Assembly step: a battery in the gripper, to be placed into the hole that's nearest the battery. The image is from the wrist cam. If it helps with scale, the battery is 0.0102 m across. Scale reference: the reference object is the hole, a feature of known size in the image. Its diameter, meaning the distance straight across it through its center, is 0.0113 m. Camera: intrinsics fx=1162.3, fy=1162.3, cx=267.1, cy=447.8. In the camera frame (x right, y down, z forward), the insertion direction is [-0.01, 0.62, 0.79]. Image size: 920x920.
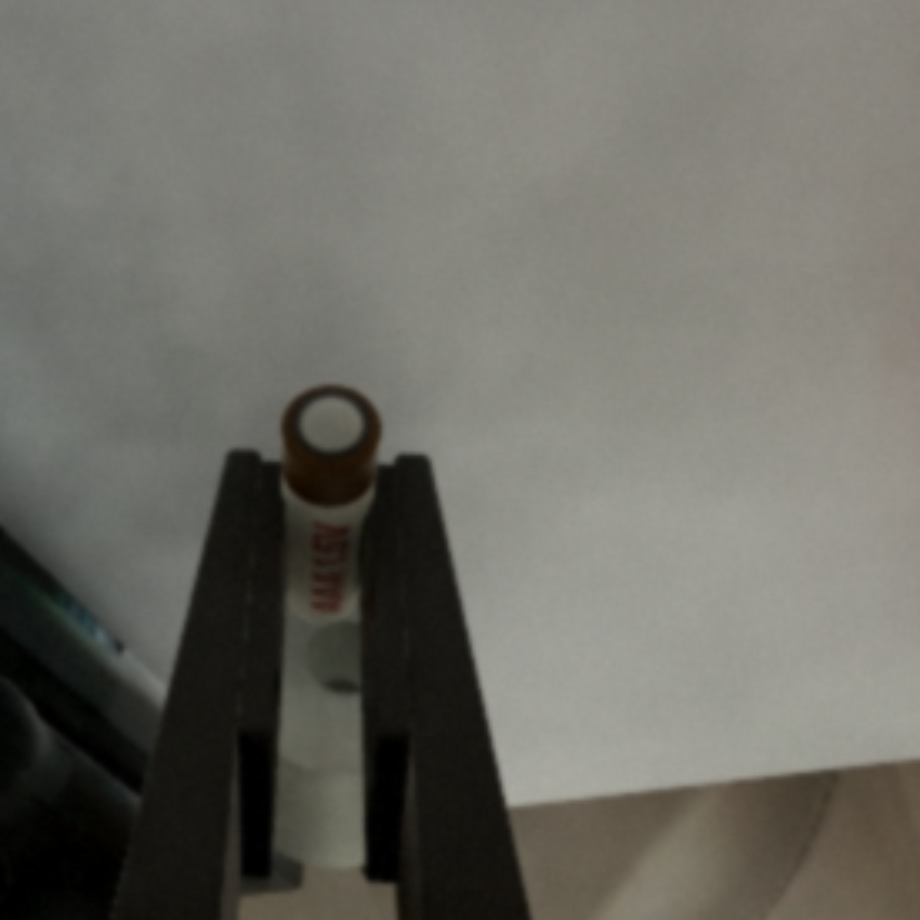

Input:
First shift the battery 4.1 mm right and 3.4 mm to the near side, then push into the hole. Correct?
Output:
Not yet. Swing the battery's rear end 9 degrees to the far side, pivoting on its leading end. Then make that move, and guide it straight in.
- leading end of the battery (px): [322, 588]
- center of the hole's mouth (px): [345, 656]
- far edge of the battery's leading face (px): [325, 553]
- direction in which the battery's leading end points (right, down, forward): [0.02, 0.49, 0.87]
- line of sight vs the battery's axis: 23 degrees
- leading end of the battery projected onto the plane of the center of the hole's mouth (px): [318, 631]
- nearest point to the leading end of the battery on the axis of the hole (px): [351, 614]
